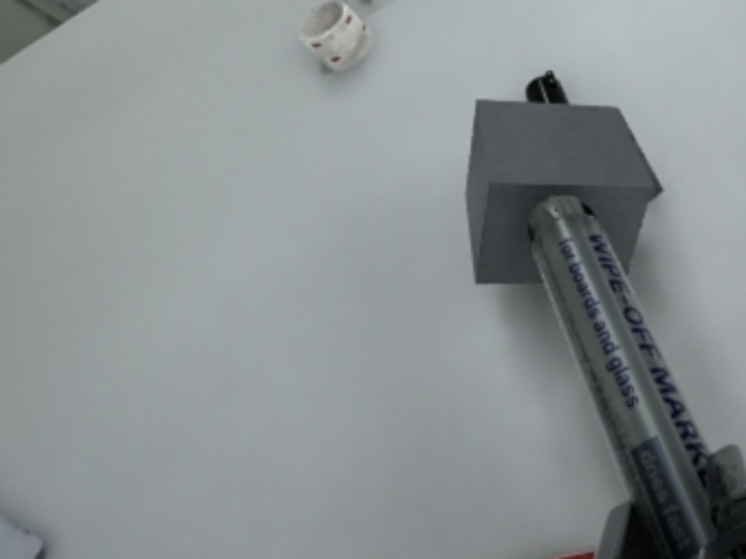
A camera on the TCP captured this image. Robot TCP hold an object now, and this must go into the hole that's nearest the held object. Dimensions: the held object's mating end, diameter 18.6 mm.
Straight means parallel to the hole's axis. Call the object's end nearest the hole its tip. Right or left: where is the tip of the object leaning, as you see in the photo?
left

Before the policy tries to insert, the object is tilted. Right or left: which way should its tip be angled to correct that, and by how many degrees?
Right, 7.0 degrees
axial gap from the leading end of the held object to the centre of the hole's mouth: 1.5 mm
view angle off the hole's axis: 42.1°
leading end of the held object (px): (548, 197)

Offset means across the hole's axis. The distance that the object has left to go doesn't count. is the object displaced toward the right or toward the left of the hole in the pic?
toward the left
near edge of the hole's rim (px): (555, 201)

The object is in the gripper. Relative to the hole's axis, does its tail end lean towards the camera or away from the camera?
away

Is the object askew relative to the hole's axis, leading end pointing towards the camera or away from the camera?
towards
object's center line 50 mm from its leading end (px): (620, 360)

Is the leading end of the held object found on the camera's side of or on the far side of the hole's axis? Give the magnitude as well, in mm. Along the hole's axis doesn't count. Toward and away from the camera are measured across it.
camera's side, 12.9 mm

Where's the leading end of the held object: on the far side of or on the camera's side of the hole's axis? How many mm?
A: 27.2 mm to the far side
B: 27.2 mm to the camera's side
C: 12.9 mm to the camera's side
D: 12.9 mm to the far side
C
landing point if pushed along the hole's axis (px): (548, 193)
